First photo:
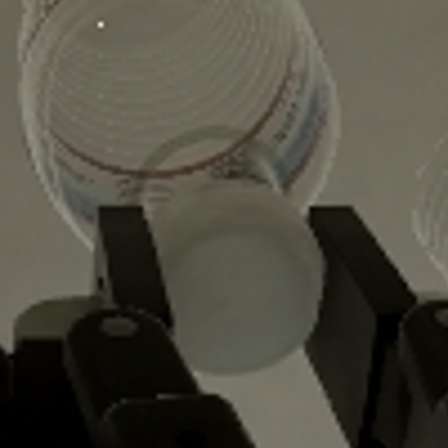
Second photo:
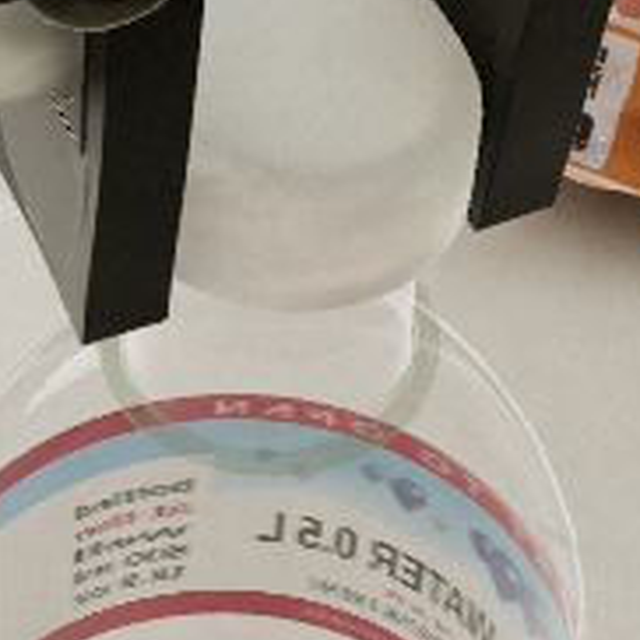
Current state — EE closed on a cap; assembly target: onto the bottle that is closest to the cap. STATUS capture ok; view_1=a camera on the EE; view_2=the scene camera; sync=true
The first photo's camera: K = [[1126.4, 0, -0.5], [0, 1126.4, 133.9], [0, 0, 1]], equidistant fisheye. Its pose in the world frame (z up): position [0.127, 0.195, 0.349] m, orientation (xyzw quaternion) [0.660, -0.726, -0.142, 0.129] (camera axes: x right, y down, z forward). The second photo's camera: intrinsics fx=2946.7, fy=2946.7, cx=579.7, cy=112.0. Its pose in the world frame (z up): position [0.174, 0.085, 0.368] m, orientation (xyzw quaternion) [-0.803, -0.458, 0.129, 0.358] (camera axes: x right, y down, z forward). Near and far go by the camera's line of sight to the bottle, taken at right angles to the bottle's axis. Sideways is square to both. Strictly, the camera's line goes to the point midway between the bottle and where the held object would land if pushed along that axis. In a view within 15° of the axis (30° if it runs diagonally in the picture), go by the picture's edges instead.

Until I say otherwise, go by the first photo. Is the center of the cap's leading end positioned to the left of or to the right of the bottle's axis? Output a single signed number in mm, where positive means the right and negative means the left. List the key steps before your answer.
Leading end at (223, 264), bottle at (222, 234)
Gap along the axis ≈ 7.7 mm
Pushed straight on, it lands at (214, 241)
Its miss has a component of 9.6 px to the left
Scale that way ≈ 6.35 px/mm
Offset = 9.6 / 6.35 = 1.5 mm
Answer: -1.5
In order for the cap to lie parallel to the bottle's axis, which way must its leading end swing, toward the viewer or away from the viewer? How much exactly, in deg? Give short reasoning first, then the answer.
If it were straight, the cap would be seen about 31° from end-on
It's seen about 28° from end-on
Its rear end leans 31 - 28 = 3° toward the viewer, so its leading end points away from the viewer
Answer: 3° toward
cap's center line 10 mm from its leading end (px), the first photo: (235, 295)
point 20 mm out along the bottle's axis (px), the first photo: (246, 298)
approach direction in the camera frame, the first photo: [0.00, -0.38, 0.93]
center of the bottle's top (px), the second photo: (275, 250)
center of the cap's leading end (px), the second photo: (287, 169)
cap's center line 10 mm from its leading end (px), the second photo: (297, 83)
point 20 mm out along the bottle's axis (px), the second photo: (288, 71)
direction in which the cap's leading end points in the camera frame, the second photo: [-0.15, 0.66, 0.74]
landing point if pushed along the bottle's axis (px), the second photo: (282, 235)
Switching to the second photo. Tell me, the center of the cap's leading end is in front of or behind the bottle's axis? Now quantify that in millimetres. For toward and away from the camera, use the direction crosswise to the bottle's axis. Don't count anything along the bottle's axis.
1.6 mm behind
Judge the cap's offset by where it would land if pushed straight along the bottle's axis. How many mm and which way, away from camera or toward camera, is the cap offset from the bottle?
1.6 mm away from the camera.
